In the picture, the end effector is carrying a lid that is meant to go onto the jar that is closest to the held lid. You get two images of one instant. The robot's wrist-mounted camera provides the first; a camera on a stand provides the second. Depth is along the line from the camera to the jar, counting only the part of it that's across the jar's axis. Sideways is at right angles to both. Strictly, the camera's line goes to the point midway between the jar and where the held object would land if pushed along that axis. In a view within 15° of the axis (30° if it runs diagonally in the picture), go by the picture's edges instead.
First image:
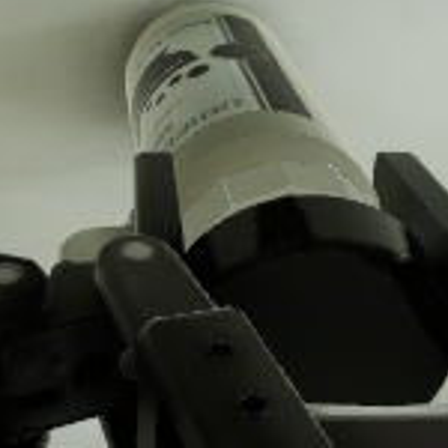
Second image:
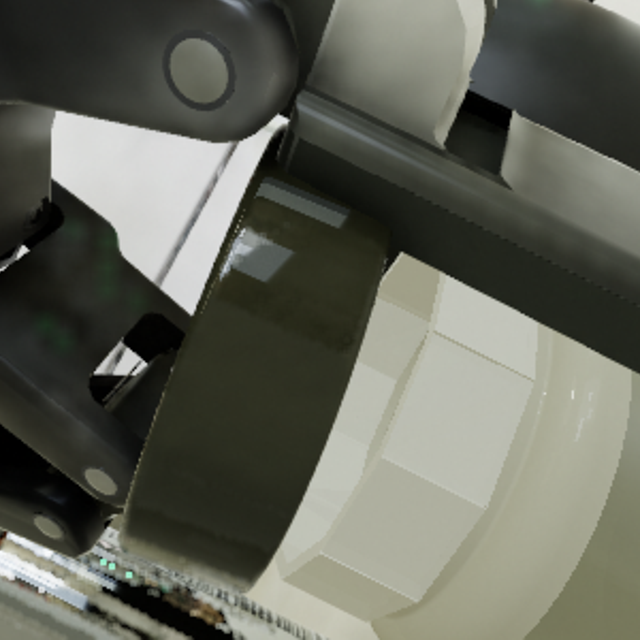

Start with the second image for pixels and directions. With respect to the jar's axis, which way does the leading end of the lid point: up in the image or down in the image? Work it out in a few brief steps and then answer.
Leading end at (311, 364)
10 mm back along its center line: (222, 330)
If it were straight, that would be at (225, 322)
The difference has a component of 9.7 px down in the image
At about 9.68 px/mm, that's 9.7 / 9.68 = 1.0 mm
Its rear end leans asin(1.0 / 10) = 6° that way, so its leading end points up in the image
So: Up
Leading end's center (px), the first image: (298, 304)
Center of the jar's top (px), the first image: (288, 284)
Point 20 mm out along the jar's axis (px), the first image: (323, 369)
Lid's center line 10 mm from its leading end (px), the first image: (311, 350)
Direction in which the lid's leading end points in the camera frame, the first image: [-0.02, -0.41, 0.91]
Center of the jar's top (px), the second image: (354, 387)
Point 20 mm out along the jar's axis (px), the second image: (183, 302)
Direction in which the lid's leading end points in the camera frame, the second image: [0.94, 0.35, 0.01]
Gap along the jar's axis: 5.1 mm
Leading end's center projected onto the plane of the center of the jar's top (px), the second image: (355, 386)
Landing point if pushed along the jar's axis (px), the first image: (290, 285)
